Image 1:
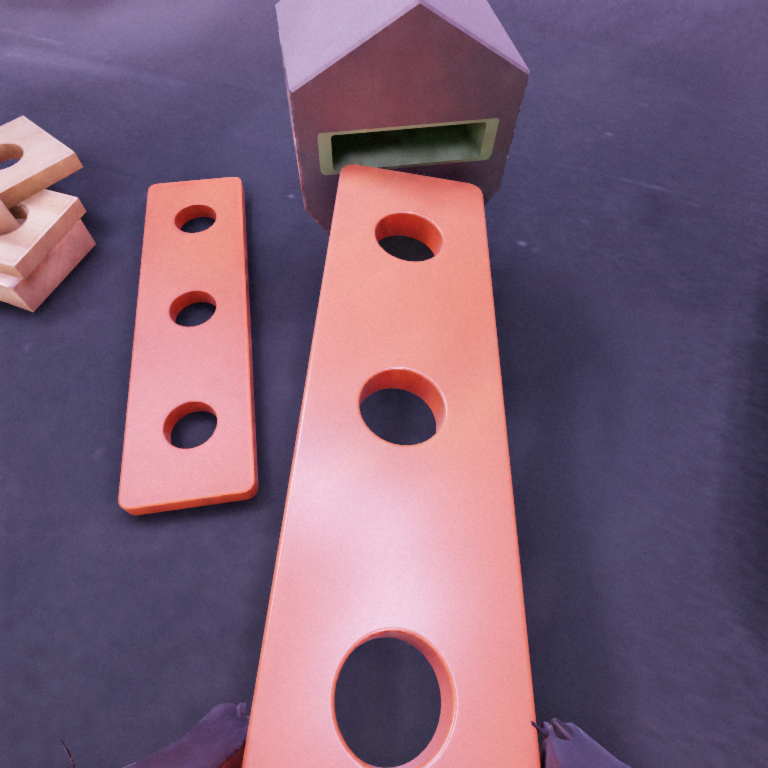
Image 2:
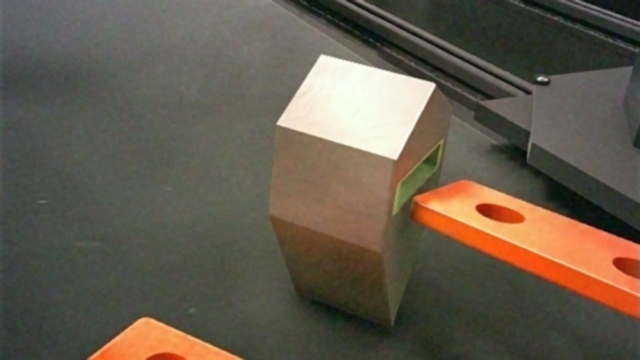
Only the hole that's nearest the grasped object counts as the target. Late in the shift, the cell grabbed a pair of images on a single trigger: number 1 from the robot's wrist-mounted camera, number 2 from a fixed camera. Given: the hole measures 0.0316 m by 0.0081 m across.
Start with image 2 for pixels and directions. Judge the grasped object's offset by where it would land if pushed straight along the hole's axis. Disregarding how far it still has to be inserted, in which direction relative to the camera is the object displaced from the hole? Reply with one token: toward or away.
away

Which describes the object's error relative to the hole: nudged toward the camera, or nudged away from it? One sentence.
It's nudged away from the camera.
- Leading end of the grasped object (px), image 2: (435, 197)
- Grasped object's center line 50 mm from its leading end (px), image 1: (403, 389)

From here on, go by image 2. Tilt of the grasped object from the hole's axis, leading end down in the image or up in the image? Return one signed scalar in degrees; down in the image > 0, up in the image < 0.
-4
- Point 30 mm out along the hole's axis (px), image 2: (530, 208)
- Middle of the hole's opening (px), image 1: (408, 147)

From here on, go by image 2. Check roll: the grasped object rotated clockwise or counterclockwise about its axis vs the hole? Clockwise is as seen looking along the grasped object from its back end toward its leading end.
Clockwise

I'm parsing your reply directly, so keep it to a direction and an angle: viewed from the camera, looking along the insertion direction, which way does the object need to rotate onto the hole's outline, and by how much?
counterclockwise 7°
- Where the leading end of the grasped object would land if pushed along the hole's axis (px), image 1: (404, 167)
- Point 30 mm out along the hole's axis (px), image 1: (444, 252)
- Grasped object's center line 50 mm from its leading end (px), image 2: (618, 272)
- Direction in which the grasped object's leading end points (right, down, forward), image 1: [0.05, -0.84, 0.54]
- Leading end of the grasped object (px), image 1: (410, 184)

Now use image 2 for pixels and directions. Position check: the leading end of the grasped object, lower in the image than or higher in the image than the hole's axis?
Lower

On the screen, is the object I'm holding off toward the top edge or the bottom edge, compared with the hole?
bottom

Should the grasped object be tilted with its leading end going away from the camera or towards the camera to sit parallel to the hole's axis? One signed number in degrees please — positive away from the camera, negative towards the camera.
-13
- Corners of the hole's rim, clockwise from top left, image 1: (330, 135), (486, 121), (479, 157), (333, 171)
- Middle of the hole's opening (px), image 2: (419, 175)
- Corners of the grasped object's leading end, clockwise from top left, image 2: (409, 197), (463, 178), (459, 197), (405, 218)
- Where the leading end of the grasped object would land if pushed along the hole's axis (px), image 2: (416, 191)
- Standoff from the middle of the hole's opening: 5.6 mm
